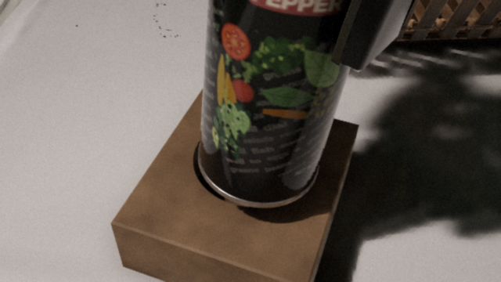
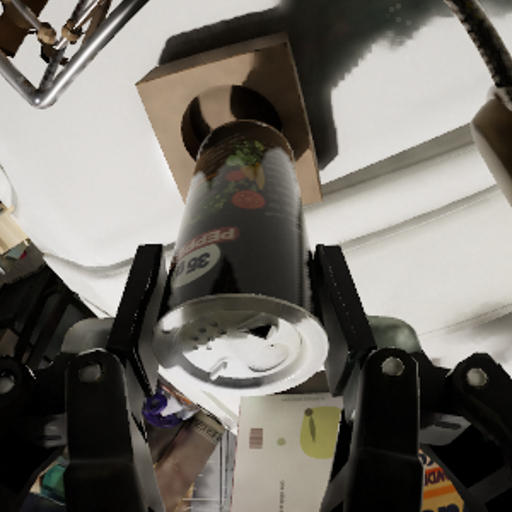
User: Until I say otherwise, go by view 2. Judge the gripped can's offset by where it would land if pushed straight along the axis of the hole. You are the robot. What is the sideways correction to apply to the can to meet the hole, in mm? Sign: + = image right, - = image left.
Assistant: -9.0 mm
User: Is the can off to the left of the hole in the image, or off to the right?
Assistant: It's off to the right.
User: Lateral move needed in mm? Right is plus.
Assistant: -9.0 mm
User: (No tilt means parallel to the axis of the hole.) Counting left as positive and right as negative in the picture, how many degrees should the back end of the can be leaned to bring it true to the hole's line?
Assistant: 4°
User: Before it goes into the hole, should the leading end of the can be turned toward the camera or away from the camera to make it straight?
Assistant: toward
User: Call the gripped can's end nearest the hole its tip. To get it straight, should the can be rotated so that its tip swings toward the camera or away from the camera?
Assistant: Toward the camera
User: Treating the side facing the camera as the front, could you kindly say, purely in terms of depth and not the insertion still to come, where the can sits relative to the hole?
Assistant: Behind it
